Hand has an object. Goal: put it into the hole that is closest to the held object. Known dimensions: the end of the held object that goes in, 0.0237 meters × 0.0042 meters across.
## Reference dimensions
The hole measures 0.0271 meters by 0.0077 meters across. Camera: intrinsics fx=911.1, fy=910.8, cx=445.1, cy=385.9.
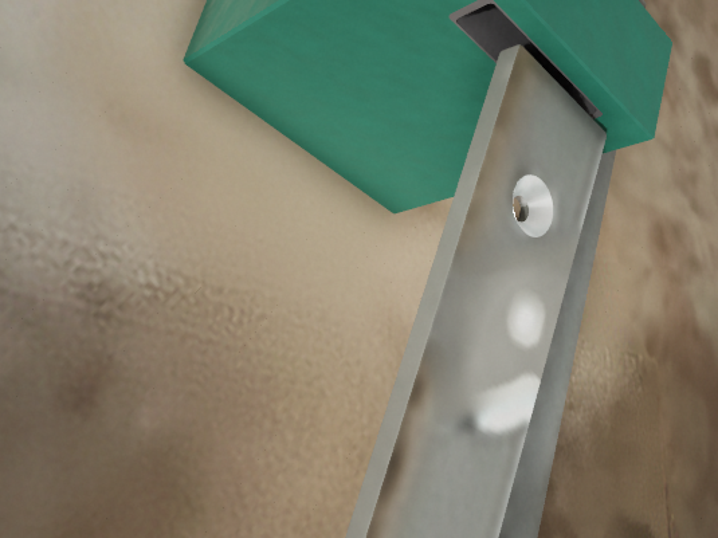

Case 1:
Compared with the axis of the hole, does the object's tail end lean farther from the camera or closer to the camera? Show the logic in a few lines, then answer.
Leading end at (556, 93)
50 mm back along its center line: (470, 385)
If it were straight, that would be at (486, 386)
The difference has a component of 3.3 px farther from the camera
At about 2.28 px/mm, that's 3.3 / 2.28 = 1.4 mm
Its tail end leans asin(1.4 / 50) = 2° that way, so its leading end points closer to the camera
=> Farther

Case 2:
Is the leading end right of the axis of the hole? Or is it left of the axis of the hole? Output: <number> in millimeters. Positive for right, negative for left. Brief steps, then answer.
Leading end at (556, 93), hole at (529, 67)
Gap along the axis ≈ 1.7 mm
Pushed straight in, it lands at (558, 84)
Its miss has a component of 32.3 px right
Scale that way ≈ 6.39 px/mm
Offset = 32.3 / 6.39 = 5.1 mm
=> 5.1
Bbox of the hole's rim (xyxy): [453, 1, 598, 123]
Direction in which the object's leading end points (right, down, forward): [0.28, -0.92, 0.28]
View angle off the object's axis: 55°
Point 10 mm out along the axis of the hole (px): (515, 121)
